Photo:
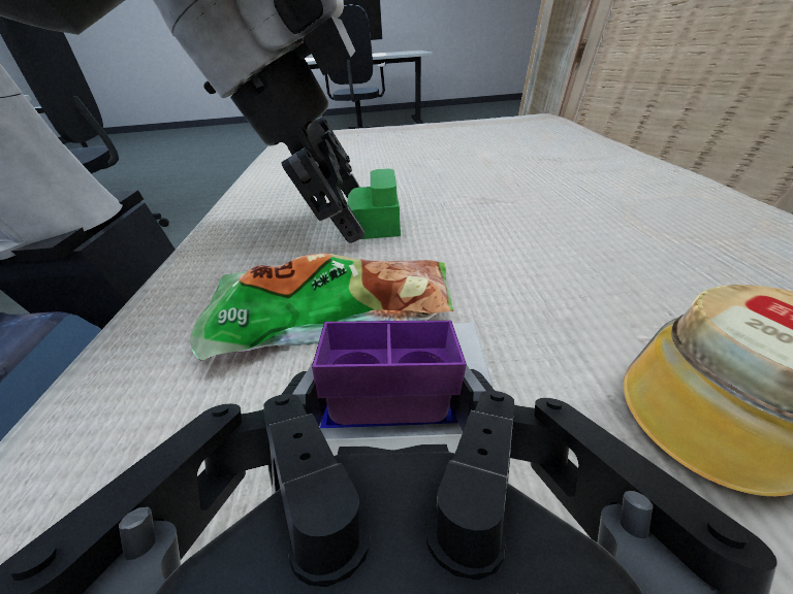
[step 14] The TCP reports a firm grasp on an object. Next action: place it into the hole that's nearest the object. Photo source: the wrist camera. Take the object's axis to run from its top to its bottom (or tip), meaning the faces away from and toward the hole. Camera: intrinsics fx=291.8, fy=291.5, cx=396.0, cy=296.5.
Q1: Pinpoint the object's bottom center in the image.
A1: [388, 399]
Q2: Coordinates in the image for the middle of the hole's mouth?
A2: [389, 393]
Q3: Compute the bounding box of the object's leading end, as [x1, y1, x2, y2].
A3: [328, 378, 448, 425]
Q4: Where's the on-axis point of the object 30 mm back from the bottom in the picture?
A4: [389, 356]
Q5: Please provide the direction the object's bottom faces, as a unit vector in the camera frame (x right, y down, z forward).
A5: [-0.02, 0.86, 0.52]
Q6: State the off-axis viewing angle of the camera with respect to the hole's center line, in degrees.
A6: 30°
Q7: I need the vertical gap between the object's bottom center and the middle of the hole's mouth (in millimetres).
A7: 5.3 mm
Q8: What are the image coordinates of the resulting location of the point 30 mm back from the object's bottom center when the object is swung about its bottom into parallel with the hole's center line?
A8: [384, 365]
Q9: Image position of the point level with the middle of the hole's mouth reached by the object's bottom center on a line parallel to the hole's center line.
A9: [389, 404]
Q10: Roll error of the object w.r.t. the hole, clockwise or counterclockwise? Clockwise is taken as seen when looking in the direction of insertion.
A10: Counterclockwise
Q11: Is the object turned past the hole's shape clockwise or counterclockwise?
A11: counterclockwise
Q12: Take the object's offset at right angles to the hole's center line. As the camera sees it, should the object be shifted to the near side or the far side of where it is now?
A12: the far side
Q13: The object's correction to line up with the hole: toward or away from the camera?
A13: Away
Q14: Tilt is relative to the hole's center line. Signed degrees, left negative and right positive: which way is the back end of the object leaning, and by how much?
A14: +5°
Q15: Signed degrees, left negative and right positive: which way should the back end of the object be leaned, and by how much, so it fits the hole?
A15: -5°
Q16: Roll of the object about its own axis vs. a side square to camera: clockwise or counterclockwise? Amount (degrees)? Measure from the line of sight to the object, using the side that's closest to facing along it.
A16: Counterclockwise, 2°
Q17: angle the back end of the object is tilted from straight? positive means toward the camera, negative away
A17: -10°
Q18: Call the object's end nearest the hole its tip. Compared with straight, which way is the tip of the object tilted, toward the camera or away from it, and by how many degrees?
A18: Toward the camera, 10°
